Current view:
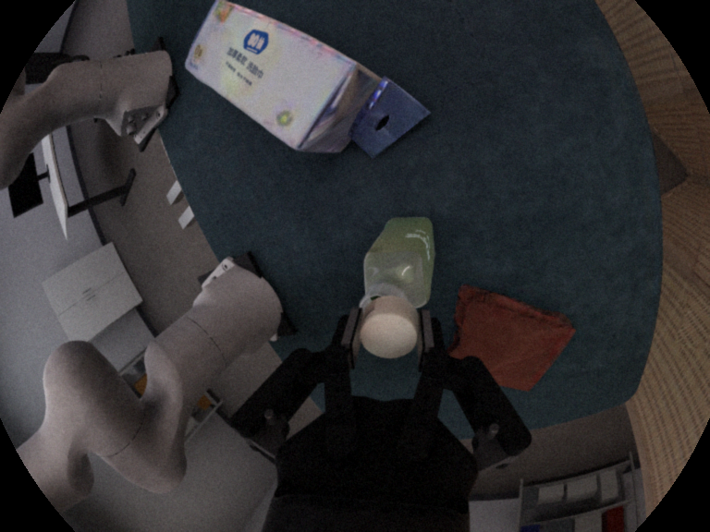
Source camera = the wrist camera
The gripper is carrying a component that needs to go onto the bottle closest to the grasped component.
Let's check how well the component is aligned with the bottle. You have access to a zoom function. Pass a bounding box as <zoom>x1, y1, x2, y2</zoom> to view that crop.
<zoom>340, 240, 450, 350</zoom>
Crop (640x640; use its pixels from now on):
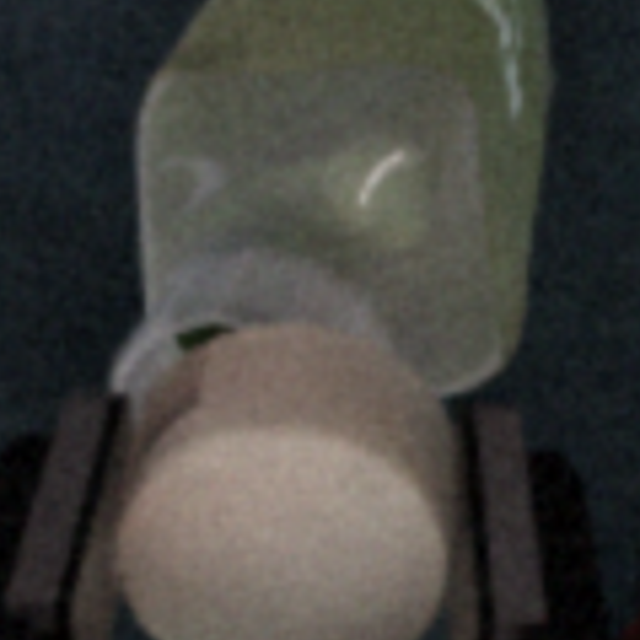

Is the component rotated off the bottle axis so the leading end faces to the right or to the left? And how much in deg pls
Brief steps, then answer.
Leading end at (293, 462)
20 mm back along its center line: (280, 570)
If it were straight, that would be at (245, 572)
The difference has a component of 30.1 px to the right
At about 9.19 px/mm, that's 30.1 / 9.19 = 3.3 mm
Its back end leans asin(3.3 / 20) = 9° that way, so its leading end points to the left
Final answer: 9° left

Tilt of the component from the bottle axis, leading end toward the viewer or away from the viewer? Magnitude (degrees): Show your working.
If it were straight, the component would be seen about 41° from end-on
It's seen about 36° from end-on
Its back end leans 41 - 36 = 5° toward the viewer, so its leading end points away from the viewer
Final answer: 5° away
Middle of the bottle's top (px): (237, 429)
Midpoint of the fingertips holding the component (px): (288, 490)
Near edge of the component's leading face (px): (350, 332)
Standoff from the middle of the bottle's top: 3.9 mm
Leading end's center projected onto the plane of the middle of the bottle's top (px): (301, 443)
